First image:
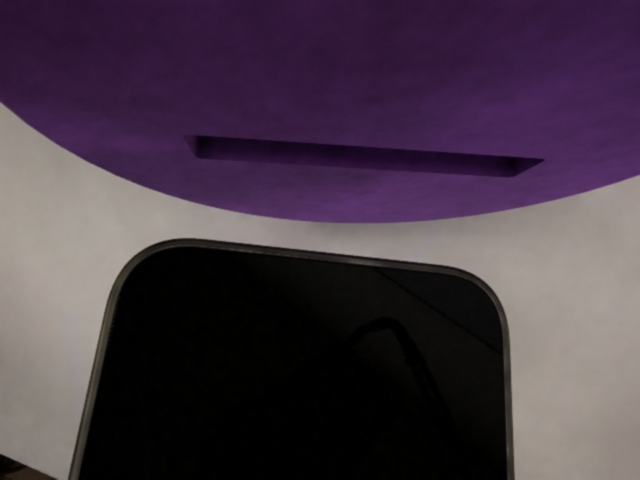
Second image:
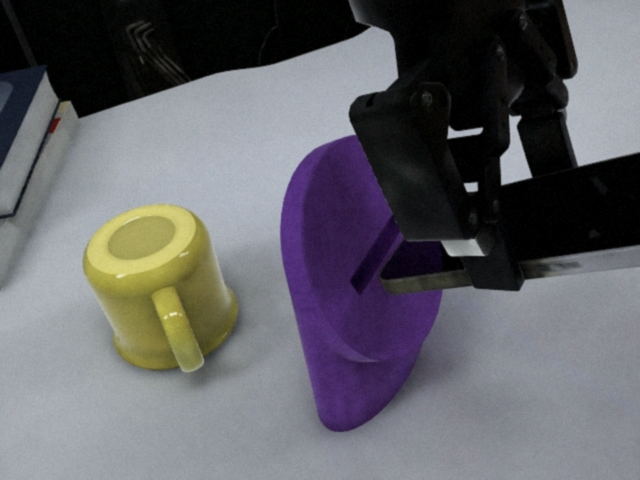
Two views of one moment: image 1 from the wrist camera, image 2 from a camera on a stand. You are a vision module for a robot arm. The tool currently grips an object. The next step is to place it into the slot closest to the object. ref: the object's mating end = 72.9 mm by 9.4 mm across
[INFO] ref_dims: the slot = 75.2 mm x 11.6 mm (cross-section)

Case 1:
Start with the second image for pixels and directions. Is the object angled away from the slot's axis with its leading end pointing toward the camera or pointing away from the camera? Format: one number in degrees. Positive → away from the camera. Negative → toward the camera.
5
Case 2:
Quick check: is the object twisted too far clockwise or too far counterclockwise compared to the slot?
clockwise
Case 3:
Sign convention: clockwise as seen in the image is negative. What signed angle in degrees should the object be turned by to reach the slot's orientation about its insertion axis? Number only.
2
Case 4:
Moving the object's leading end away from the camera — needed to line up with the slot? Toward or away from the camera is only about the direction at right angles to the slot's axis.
Yes
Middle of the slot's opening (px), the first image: (367, 158)
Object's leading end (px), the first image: (323, 255)
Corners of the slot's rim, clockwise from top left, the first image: (181, 134), (547, 159), (512, 177), (196, 158)
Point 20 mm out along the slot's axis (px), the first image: (367, 249)
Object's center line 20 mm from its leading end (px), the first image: (314, 360)
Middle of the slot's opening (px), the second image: (382, 245)
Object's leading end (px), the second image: (405, 247)
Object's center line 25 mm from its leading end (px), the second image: (442, 240)
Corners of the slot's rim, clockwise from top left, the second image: (401, 200), (410, 215), (360, 296), (349, 280)
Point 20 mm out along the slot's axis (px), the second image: (410, 240)
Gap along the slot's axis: 21.9 mm
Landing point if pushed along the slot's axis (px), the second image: (373, 252)
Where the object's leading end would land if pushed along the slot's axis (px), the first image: (326, 152)
